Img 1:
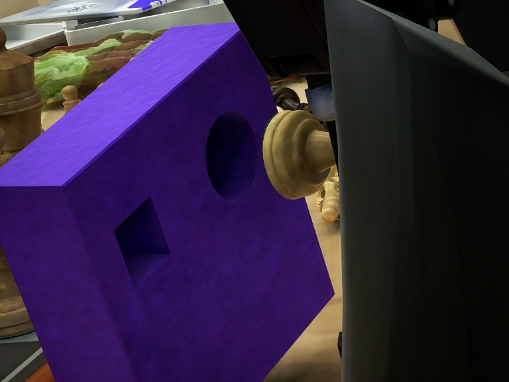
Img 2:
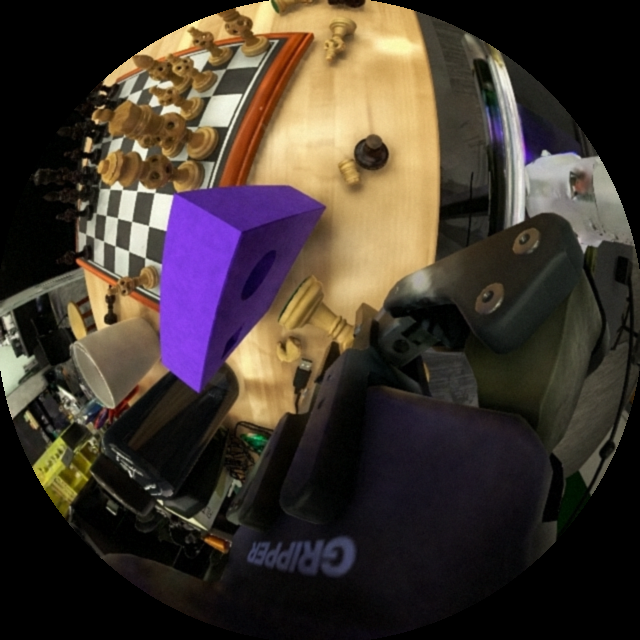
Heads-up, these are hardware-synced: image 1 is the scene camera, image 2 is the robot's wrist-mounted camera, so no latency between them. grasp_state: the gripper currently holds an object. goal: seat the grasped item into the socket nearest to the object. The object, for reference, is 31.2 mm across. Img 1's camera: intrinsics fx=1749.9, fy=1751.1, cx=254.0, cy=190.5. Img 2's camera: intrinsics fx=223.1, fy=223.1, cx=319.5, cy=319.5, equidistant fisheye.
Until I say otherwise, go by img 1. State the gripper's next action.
Swing the object's back end 5° toward the bottom of the picture, pivoting on its leading end. Then slide it straight in.

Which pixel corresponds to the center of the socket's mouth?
(231, 155)

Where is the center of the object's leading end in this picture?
(286, 155)

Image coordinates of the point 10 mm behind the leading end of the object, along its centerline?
(310, 152)

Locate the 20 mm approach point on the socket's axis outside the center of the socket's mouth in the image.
(279, 154)

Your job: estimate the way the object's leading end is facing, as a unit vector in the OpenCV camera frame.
[-0.81, 0.09, 0.57]

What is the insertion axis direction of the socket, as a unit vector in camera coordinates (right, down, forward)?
[-0.83, 0.01, 0.56]

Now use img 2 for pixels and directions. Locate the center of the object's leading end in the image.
(294, 298)

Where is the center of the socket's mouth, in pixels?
(258, 275)

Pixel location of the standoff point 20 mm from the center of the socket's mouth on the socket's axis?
(289, 295)

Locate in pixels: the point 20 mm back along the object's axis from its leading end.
(326, 320)

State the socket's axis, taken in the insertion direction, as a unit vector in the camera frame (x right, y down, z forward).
[-0.83, -0.55, -0.09]

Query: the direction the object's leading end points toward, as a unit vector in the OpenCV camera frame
[-0.82, -0.57, -0.01]

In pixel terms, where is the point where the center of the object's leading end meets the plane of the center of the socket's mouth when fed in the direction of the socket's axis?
(259, 275)

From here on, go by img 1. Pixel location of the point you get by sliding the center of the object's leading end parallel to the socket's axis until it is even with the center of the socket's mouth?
(232, 156)

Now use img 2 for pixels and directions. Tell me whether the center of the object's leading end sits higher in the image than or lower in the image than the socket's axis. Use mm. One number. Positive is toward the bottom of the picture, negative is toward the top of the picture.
0.0
